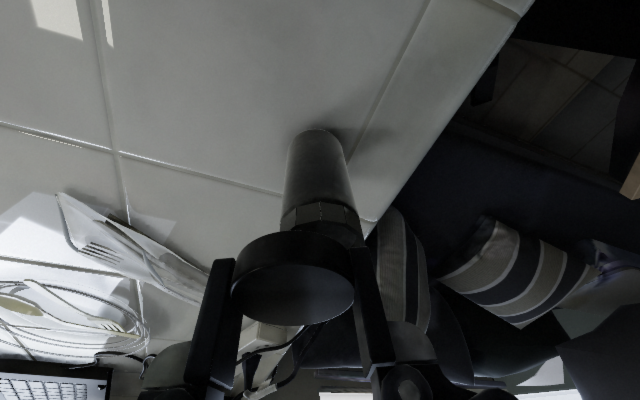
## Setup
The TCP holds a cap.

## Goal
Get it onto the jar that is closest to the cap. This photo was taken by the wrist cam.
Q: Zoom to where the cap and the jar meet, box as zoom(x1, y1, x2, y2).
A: zoom(130, 130, 400, 400)
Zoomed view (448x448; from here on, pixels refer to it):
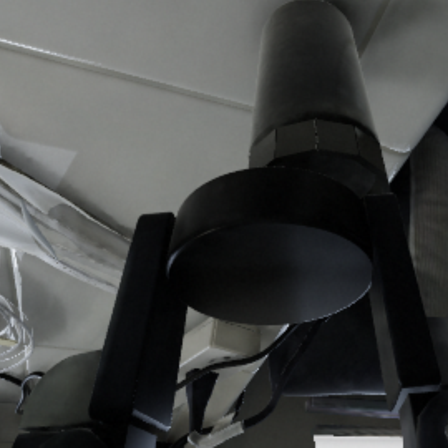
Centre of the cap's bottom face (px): (274, 230)
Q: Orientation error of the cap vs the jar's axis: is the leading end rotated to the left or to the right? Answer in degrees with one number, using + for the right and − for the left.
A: -1
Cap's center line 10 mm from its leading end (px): (273, 269)
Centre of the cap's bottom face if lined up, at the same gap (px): (319, 235)
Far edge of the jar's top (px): (316, 247)
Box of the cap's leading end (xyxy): [175, 165, 368, 277]
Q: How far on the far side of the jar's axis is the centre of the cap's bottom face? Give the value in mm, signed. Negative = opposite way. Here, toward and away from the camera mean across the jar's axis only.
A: -2.7
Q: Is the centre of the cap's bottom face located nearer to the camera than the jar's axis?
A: Yes
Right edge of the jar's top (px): (392, 201)
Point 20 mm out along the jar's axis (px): (322, 274)
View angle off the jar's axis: 51 deg
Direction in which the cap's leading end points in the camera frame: [-0.06, -0.65, 0.76]
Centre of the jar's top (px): (317, 203)
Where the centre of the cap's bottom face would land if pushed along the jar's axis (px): (275, 198)
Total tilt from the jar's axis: 2 deg
